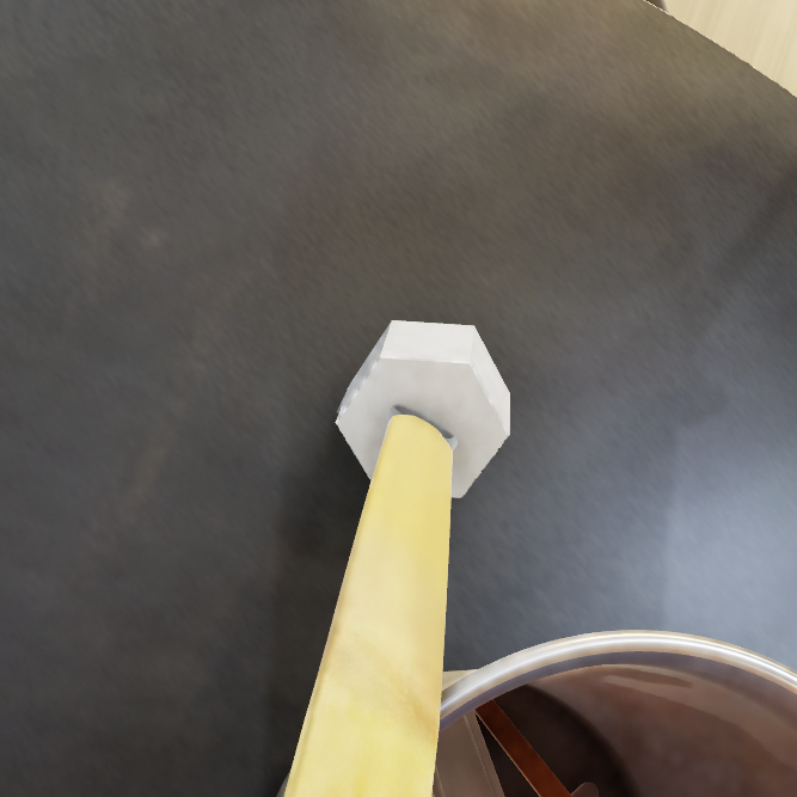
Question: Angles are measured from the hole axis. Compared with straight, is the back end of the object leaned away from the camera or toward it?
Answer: Toward the camera
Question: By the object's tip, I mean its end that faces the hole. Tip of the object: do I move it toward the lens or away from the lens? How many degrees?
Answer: Toward the lens, 3°
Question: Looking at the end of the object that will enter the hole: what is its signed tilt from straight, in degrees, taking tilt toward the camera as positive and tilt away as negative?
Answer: -3°
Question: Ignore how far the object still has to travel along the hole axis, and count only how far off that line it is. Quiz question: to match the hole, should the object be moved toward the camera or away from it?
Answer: Away from it
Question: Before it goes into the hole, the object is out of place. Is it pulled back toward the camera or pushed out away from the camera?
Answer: Pulled back
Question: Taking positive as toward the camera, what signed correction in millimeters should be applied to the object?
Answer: -2 mm
